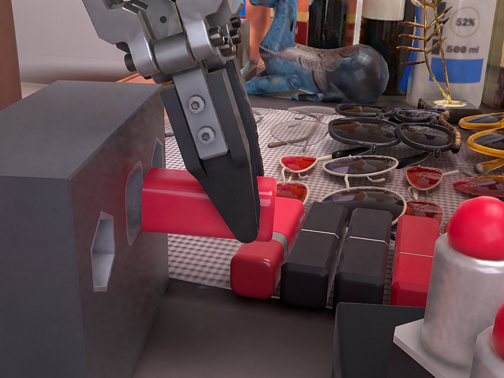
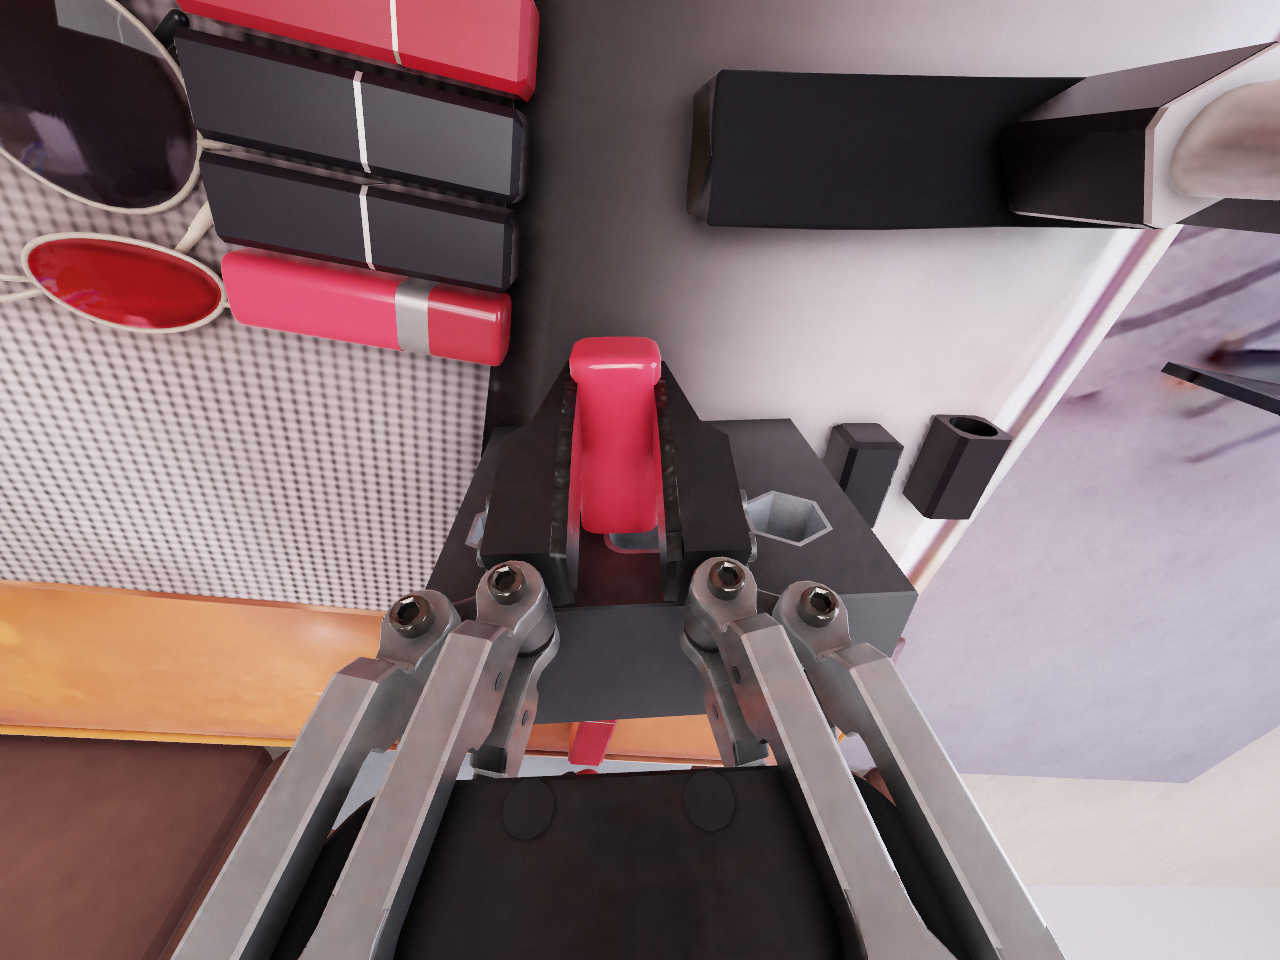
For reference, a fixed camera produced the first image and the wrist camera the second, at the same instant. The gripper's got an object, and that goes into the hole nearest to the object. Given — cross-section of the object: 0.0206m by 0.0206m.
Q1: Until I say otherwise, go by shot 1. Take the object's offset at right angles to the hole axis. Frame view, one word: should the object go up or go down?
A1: down
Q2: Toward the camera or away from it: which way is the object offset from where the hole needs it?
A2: Away
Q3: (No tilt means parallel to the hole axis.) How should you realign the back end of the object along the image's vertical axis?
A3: Tilt it up
